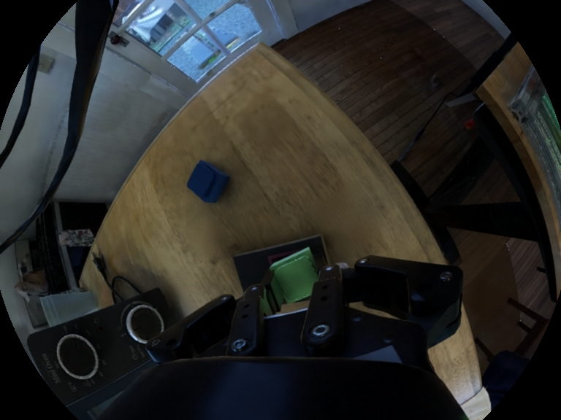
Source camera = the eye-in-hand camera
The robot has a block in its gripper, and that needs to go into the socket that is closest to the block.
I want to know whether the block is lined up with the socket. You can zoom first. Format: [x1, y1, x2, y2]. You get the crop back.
[250, 200, 360, 310]
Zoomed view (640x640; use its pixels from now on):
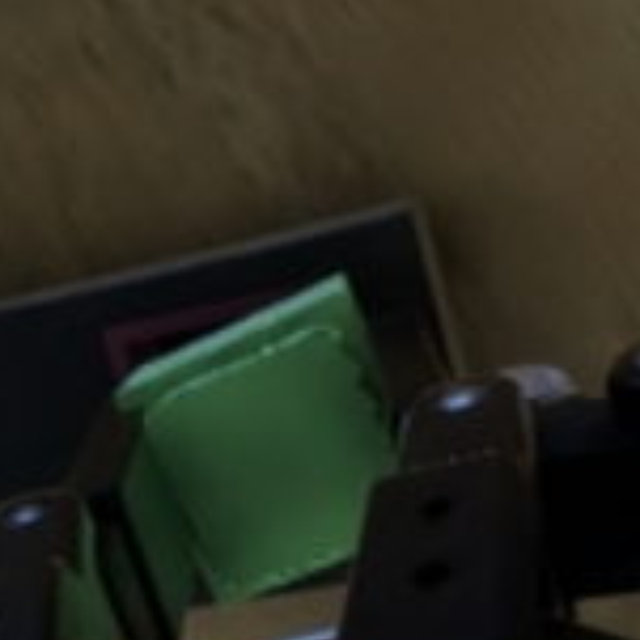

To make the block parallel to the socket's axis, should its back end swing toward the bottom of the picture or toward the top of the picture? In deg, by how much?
Down, 5.2 deg

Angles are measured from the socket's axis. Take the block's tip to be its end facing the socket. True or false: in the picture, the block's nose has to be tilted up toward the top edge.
True

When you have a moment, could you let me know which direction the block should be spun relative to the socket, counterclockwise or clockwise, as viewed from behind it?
Clockwise

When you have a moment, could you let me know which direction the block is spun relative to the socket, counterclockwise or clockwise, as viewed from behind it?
Counterclockwise

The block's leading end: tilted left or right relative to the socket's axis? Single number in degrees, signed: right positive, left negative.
-8.4

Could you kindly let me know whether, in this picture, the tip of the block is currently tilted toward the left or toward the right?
The tip is tilted toward the left.

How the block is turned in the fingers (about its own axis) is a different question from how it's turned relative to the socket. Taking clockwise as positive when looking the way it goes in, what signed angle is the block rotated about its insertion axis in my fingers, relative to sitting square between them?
-8.8°

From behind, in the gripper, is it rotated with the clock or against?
against

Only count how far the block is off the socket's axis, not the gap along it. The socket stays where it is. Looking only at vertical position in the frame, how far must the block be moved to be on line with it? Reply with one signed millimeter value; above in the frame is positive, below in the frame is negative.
-2.7 mm
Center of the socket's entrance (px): x=254, y=424
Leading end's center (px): x=287, y=421
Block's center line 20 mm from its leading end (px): x=280, y=456
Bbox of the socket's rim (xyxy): [123, 294, 389, 540]
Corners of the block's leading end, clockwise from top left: x=137, y=368, x=342, y=273, x=437, y=470, x=233, y=561
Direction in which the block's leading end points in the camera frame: [0.14, 0.09, 0.99]
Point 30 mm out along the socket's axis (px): x=200, y=496
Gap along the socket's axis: 5.8 mm
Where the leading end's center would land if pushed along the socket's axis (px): x=295, y=409
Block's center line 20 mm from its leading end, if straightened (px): x=256, y=469
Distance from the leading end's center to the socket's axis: 6.5 mm
